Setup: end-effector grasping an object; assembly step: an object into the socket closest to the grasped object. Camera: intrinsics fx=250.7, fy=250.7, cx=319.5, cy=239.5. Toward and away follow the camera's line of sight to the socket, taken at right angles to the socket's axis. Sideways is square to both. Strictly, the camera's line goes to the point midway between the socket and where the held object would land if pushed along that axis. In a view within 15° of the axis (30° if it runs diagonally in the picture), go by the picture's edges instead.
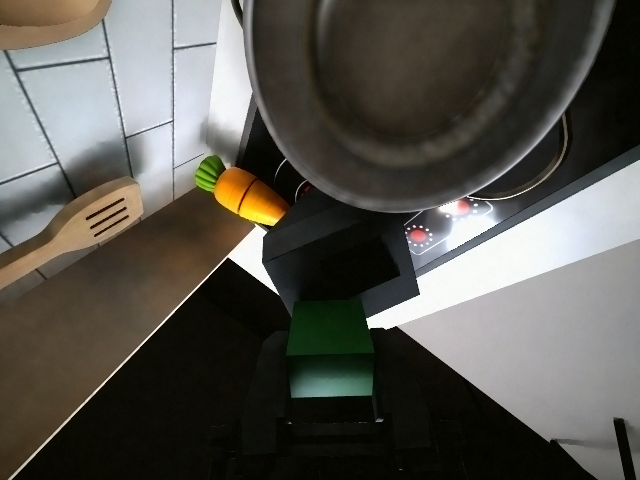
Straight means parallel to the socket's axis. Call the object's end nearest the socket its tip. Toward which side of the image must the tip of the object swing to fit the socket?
Left
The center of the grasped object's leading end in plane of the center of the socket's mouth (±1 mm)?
No
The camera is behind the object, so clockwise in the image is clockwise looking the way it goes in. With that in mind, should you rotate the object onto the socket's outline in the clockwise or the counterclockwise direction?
Rotate it in the counterclockwise direction.
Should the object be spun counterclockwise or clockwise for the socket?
Counterclockwise
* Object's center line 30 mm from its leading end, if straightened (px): (342, 360)
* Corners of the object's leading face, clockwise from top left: (294, 301), (361, 299), (360, 335), (297, 337)
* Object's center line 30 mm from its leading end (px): (330, 362)
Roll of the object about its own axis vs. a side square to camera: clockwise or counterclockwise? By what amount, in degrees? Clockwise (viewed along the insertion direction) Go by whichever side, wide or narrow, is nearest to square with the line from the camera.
Clockwise, 1°
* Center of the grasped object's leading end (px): (328, 319)
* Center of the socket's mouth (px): (362, 268)
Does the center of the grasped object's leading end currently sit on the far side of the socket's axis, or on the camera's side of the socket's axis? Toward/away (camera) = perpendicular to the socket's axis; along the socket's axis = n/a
Far side
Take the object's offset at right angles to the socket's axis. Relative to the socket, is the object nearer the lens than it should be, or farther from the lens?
Farther
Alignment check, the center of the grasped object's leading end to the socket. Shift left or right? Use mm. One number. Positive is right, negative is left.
31
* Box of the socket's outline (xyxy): [319, 231, 400, 303]
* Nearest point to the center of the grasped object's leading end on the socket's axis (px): (366, 274)
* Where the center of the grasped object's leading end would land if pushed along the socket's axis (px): (325, 311)
